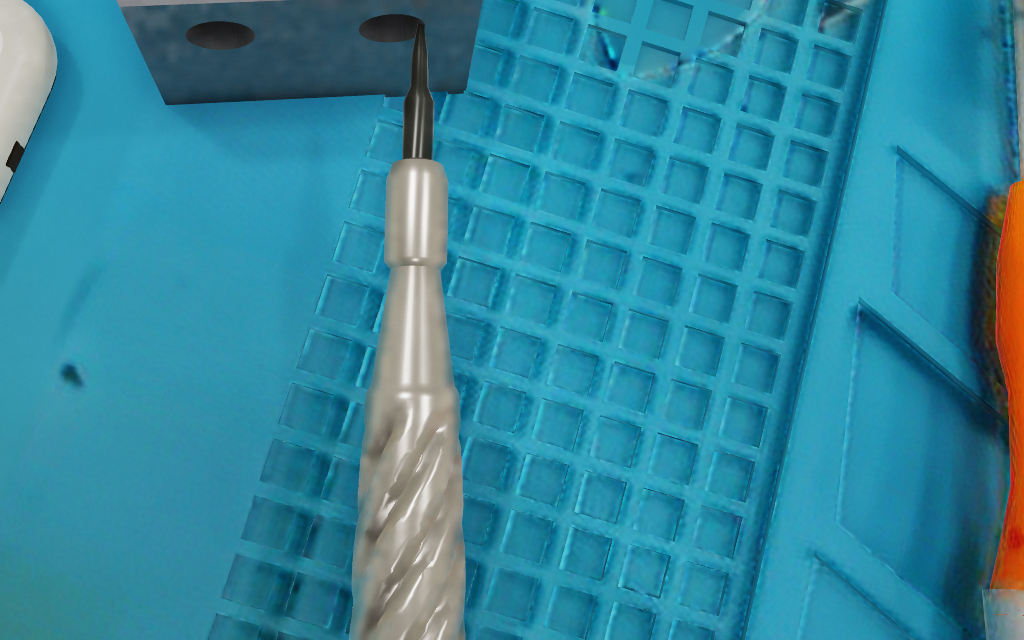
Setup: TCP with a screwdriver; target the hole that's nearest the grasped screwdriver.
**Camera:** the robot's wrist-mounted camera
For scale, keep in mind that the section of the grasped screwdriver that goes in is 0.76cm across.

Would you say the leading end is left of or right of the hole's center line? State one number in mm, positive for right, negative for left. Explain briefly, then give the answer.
Leading end at [420, 24], hole at [392, 28]
Gap along the axis ≈ 1.1 mm
Pushed straight in, it lands at [419, 16]
Its miss has a component of 28.6 px right
Scale that way ≈ 7.97 px/mm
Offset = 28.6 / 7.97 = 3.6 mm
Final answer: +3.6
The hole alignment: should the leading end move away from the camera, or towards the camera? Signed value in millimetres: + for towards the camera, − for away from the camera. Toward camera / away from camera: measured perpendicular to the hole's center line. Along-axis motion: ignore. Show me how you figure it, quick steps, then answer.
Leading end at [420, 24], hole at [392, 28]
Gap along the axis ≈ 1.1 mm
Pushed straight in, it lands at [419, 16]
Its miss has a component of 10.5 px towards the camera
Scale that way ≈ 3.4 px/mm
Offset = 10.5 / 3.4 = 3.1 mm
Final answer: -3.1
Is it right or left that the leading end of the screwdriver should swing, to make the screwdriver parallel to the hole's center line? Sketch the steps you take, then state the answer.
Leading end at [420, 24]
50 mm back along its center line: [412, 427]
If it were straight, that would be at [454, 424]
The difference has a component of 42.5 px left
At about 8.5 px/mm, that's 42.5 / 8.5 = 5.0 mm
Its back end leans asin(5.0 / 50) = 6° that way, so its leading end points right
Final answer: Left
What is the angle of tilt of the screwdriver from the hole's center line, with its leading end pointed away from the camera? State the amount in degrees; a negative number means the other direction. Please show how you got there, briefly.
If it were straight, the screwdriver would be seen about 66° from end-on
It's seen about 69° from end-on
Its back end leans 69 - 66 = 3° away from the camera, so its leading end points towards the camera
Final answer: -3
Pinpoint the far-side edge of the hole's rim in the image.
[393, 42]
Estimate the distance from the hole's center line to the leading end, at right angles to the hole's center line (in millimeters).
4.7
